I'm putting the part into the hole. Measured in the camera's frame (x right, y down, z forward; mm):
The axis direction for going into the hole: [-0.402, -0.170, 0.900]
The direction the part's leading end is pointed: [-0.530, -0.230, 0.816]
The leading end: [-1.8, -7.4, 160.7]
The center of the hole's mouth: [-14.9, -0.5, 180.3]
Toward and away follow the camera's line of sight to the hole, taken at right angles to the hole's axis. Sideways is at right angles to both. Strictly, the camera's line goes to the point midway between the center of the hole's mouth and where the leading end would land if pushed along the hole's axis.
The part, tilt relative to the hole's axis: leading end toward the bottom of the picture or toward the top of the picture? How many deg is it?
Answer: 0 degrees
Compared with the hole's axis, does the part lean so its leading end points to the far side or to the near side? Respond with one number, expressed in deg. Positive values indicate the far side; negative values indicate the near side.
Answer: -9
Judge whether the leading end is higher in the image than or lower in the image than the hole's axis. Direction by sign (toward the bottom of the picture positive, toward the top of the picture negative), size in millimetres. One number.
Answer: -11
